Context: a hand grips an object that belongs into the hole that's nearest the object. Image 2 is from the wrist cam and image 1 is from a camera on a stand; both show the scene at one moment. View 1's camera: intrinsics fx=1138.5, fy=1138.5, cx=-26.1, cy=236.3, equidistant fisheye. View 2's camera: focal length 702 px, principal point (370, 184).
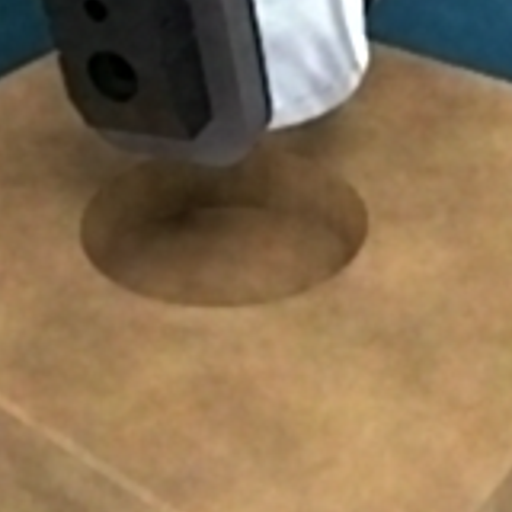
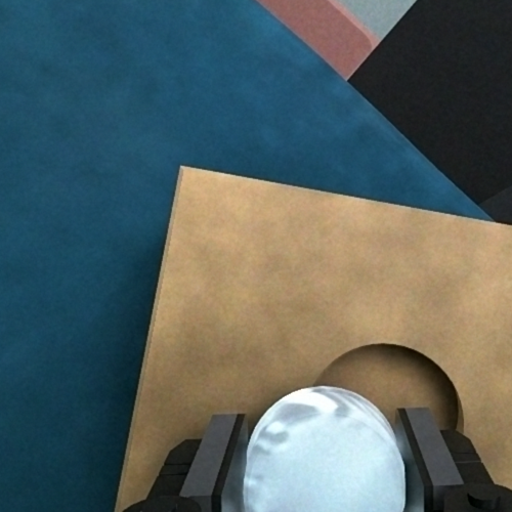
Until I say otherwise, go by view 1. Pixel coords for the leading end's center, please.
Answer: (243, 68)

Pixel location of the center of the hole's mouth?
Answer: (222, 218)

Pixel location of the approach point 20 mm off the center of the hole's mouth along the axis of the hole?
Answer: (216, 77)

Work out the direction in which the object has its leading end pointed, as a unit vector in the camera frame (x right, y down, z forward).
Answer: [0.19, 0.79, 0.58]

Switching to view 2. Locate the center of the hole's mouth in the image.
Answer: (383, 423)

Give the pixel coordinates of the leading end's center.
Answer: (323, 461)

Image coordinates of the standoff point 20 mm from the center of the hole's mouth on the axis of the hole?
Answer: (385, 453)

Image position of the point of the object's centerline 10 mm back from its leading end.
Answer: (322, 479)

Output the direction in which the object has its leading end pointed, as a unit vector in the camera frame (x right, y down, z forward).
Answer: [-0.06, 0.04, 1.00]

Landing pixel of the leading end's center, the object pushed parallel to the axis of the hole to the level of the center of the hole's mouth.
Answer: (327, 438)

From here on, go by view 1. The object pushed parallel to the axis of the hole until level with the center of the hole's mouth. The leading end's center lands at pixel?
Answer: (247, 165)

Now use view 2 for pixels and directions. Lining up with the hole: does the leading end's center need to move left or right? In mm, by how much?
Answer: 12.9 mm right

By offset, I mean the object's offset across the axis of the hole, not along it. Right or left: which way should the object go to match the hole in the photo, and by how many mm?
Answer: Right, 12.9 mm

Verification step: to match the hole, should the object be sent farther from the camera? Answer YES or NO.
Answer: NO

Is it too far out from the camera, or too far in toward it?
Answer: Too far out from the camera, 4.3 mm.

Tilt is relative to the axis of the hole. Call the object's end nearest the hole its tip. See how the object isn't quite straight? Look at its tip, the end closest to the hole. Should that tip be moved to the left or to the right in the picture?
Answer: Right

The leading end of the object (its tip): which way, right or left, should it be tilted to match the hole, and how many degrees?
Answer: Right, 4°
